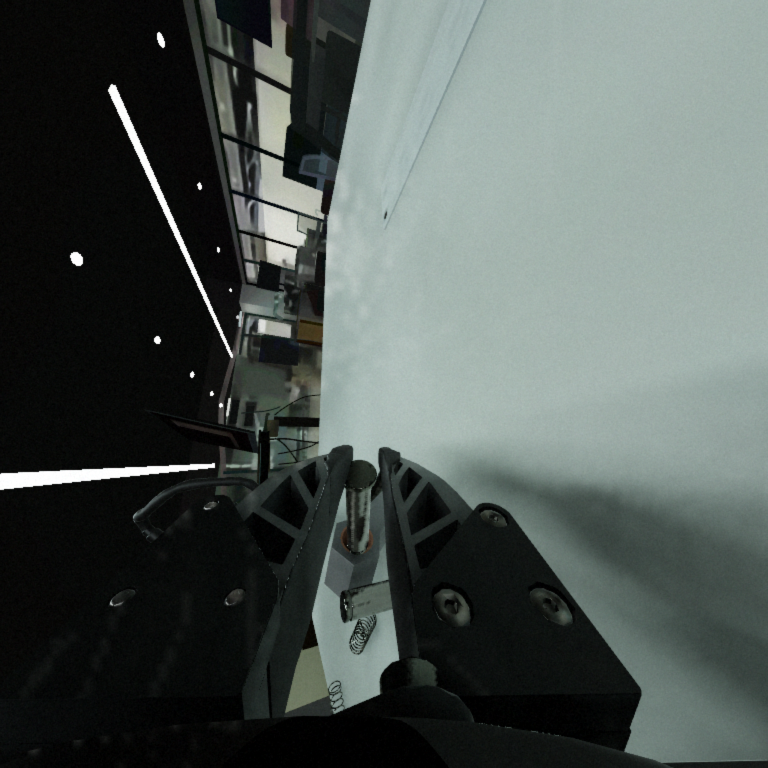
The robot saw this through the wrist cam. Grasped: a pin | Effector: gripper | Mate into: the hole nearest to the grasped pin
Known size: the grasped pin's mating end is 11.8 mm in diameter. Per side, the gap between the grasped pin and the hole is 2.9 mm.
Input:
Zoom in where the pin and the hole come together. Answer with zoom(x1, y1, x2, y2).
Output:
zoom(280, 470, 430, 620)
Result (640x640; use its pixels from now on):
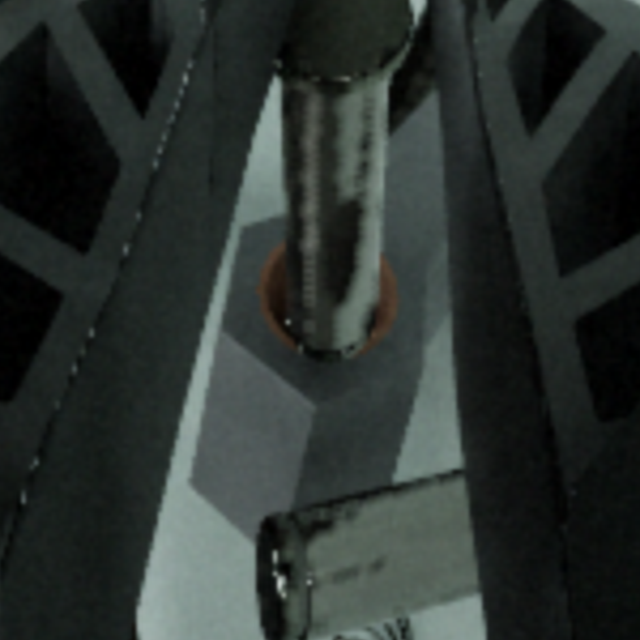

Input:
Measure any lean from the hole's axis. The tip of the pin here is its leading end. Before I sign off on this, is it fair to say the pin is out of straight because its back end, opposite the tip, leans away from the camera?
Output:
No

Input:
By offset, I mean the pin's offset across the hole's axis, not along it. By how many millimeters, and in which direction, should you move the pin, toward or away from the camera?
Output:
7 mm away from the camera

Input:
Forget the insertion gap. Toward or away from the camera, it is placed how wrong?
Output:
Too much toward the camera

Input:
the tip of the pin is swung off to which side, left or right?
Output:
right

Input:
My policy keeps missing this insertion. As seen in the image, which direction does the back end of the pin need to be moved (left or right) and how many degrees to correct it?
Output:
Right, 7 degrees
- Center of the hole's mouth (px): [329, 290]
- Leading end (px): [332, 316]
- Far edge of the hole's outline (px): [341, 236]
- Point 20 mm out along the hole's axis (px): [354, 179]
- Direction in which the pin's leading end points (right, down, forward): [-0.06, 0.87, 0.49]
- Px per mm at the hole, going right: 7.2
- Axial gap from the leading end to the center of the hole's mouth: 4 mm
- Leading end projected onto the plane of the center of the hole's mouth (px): [327, 337]
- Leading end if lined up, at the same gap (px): [333, 269]
